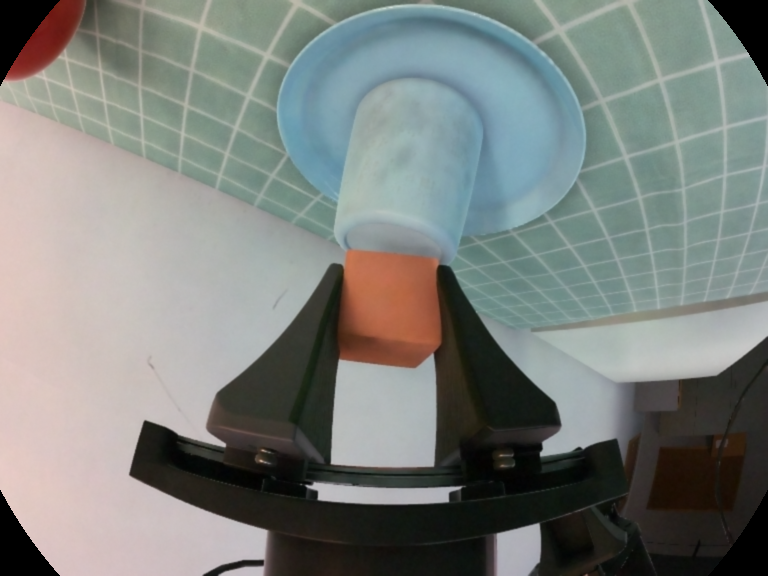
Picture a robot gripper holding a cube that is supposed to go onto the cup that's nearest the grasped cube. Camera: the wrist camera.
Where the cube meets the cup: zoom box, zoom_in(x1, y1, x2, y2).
zoom_in(290, 150, 520, 380)
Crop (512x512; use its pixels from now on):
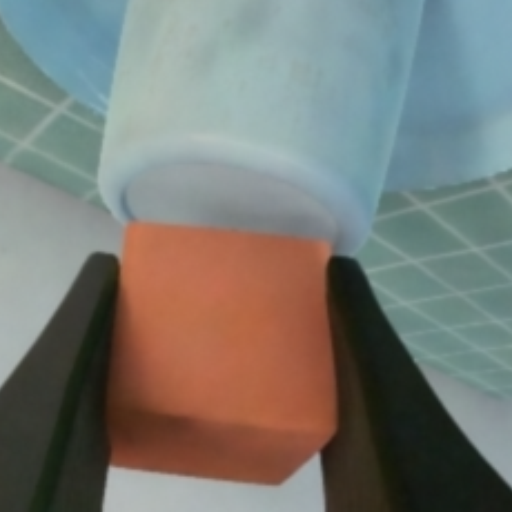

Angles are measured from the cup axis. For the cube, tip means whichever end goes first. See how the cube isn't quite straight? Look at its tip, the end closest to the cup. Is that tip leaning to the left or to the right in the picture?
Left

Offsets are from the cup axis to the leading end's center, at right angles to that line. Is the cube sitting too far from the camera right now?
No

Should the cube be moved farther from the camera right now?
Yes

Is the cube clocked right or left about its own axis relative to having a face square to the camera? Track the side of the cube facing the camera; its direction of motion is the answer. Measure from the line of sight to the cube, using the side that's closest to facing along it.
Right

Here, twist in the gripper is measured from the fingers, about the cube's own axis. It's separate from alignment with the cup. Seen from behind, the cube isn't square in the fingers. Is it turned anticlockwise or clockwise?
clockwise

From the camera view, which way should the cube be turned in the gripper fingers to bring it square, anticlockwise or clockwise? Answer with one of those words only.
anticlockwise

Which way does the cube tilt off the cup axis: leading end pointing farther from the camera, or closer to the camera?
Farther

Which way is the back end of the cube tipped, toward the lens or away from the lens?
Toward the lens

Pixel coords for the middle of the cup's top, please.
[230, 219]

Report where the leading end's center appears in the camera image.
[216, 282]

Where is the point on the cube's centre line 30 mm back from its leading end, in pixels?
[209, 435]

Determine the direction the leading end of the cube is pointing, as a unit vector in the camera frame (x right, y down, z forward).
[0.04, -0.88, 0.47]

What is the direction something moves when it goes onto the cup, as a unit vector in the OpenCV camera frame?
[0.20, -0.93, 0.31]

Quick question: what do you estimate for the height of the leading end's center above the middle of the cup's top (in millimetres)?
15 mm

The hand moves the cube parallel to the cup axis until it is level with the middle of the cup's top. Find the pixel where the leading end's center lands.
[231, 211]
